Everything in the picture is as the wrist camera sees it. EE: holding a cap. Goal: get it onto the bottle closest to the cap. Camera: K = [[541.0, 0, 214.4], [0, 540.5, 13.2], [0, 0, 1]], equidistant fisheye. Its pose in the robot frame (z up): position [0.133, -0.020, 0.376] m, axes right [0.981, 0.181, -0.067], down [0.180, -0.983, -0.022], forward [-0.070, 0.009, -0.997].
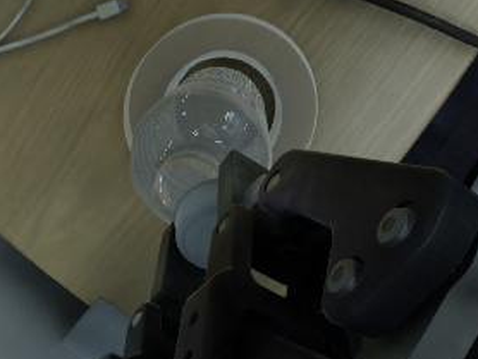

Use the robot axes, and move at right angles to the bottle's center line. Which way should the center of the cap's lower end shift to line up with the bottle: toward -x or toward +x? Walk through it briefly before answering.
Move to the right ≈ -12.6 mm, along [1.00, -0.08, 0.00]
Move away from the viewer ≈ 4.2 mm, along [-0.08, -1.00, 0.00]
x: -12.6 × 1.0 + 4.2 × -0.08 = -12.9 mm
Answer: -x
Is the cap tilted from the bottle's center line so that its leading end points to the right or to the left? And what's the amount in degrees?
left, 9°
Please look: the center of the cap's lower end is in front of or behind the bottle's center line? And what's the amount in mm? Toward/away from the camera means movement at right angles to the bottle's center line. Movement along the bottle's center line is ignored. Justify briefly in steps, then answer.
Leading end at (220, 216), bottle at (187, 191)
Gap along the axis ≈ 26.8 mm
Pushed straight on, it lands at (225, 190)
Its miss has a component of 11.2 px toward the viewer
Scale that way ≈ 2.63 px/mm
Offset = 11.2 / 2.63 = 4.3 mm
Answer: in front, 4.3 mm
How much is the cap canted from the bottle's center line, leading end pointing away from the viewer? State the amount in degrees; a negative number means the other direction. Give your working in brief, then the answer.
Leading end at (220, 216)
10 mm back along its center line: (221, 235)
If it were straight, that would be at (218, 227)
The difference has a component of 7.5 px away from the viewer
At about 3.13 px/mm, that's 7.5 / 3.13 = 2.4 mm
Its rear end leans asin(2.4 / 10) = 14° that way, so its leading end points toward the viewer
Answer: -14
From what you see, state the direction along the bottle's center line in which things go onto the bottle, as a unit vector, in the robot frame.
[0.00, 0.00, -1.00]
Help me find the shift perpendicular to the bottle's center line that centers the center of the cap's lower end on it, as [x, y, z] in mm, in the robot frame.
[-12.9, -3.3, 0.0]
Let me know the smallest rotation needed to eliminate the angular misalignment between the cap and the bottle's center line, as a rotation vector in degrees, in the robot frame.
[-15, -8, 0]
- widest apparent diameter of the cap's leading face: 94 px
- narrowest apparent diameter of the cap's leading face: 74 px
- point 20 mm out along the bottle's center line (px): (180, 210)
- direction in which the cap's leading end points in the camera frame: [-0.03, -0.25, 0.97]
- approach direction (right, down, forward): [0.07, 0.02, 1.00]
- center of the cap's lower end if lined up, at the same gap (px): (177, 217)
